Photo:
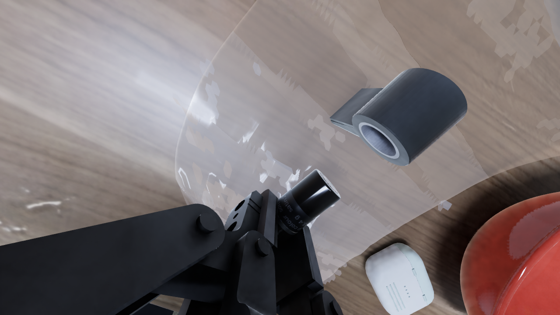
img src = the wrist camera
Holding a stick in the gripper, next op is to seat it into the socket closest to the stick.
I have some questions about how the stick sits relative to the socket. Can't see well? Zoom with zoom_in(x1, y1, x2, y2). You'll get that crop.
zoom_in(200, 60, 410, 270)
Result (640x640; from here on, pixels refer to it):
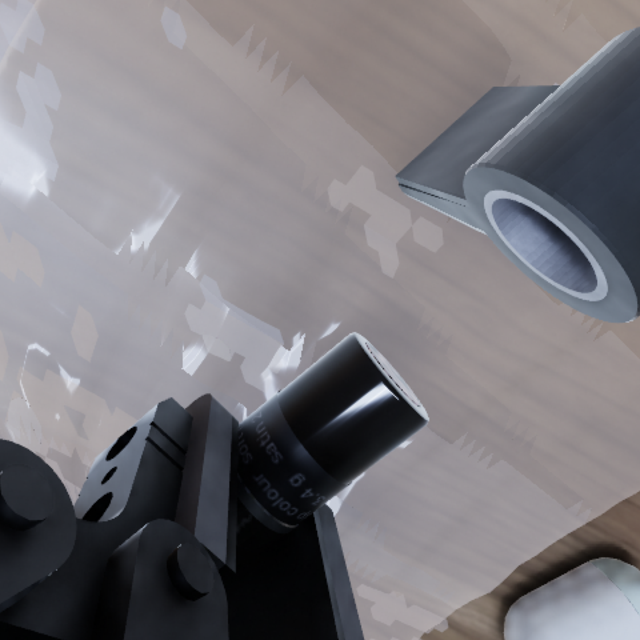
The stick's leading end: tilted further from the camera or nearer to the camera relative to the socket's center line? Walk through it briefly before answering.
If it were straight, the stick would be seen about 88° from end-on
It's seen about 95° from end-on
Its tail end leans 95 - 88 = 7° further from the camera, so its leading end points nearer to the camera
So: nearer
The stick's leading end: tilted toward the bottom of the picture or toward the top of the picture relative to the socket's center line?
down
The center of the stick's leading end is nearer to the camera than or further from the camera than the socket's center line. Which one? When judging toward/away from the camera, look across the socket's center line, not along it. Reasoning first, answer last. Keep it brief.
Leading end at [393, 373], socket at [541, 246]
Gap along the axis ≈ 31.0 mm
Pushed straight in, it lands at [546, 239]
Its miss has a component of 9.0 px nearer to the camera
Scale that way ≈ 2.38 px/mm
Offset = 9.0 / 2.38 = 3.8 mm
So: nearer
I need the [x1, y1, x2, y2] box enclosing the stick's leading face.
[355, 329, 432, 420]
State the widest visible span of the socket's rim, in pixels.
134
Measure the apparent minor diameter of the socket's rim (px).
47
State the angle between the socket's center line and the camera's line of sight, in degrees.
70
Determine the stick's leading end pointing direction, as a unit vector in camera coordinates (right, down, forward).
[0.73, -0.65, -0.20]
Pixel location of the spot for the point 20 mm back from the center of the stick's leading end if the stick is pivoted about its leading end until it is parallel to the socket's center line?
[298, 456]
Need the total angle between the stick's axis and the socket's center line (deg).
8
